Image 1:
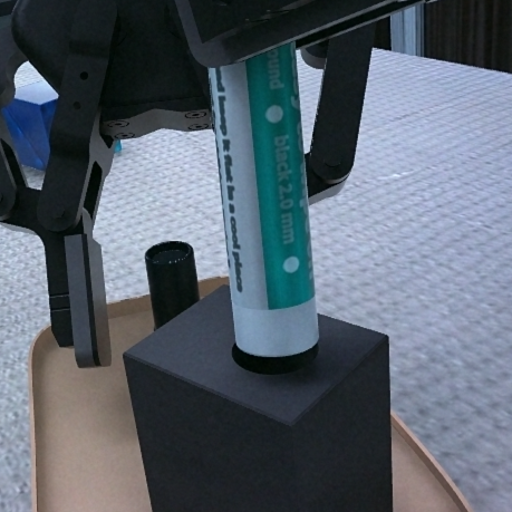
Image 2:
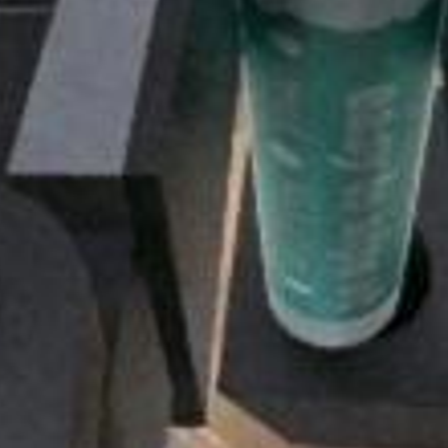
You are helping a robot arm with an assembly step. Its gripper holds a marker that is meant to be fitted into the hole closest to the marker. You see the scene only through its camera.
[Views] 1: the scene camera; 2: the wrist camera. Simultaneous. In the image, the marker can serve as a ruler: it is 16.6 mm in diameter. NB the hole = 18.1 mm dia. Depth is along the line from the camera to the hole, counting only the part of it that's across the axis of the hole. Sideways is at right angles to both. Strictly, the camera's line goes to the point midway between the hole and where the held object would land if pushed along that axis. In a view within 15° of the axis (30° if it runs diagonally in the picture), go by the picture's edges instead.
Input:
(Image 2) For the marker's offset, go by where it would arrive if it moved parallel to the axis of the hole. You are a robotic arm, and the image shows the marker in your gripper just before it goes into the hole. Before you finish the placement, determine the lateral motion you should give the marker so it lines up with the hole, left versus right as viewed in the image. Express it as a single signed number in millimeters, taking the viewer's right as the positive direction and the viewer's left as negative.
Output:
+4.2 mm
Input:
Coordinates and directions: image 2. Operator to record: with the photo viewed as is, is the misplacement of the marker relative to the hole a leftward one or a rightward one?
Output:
Leftward
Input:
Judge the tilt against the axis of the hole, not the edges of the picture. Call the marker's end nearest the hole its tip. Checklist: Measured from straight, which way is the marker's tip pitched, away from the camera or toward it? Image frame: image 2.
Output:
The tip is pitched 2° toward the camera.
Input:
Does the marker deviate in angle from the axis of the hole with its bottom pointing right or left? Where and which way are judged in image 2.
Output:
Left
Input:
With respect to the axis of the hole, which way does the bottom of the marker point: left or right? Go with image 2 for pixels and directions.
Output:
Left
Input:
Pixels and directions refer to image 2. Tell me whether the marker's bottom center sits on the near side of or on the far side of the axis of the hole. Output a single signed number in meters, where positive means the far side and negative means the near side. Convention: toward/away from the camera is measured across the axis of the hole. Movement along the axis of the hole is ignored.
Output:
-0.0014
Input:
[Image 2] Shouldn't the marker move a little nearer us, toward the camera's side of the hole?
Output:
No
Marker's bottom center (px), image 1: [277, 341]
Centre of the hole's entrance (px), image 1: [274, 349]
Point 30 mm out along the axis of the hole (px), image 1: [262, 219]
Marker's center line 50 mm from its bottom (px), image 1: [254, 92]
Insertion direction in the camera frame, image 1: [0.14, 0.89, 0.43]
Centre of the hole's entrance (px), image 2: [363, 273]
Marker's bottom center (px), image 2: [333, 286]
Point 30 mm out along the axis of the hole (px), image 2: [330, 191]
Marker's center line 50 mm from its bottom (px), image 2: [339, 65]
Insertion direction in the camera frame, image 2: [0.15, 0.31, 0.94]
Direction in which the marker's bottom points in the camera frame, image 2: [0.00, 0.41, 0.91]
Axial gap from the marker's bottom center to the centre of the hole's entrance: 0.0049 m
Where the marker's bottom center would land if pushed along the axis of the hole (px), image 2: [338, 296]
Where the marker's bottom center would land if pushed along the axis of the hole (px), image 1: [279, 361]
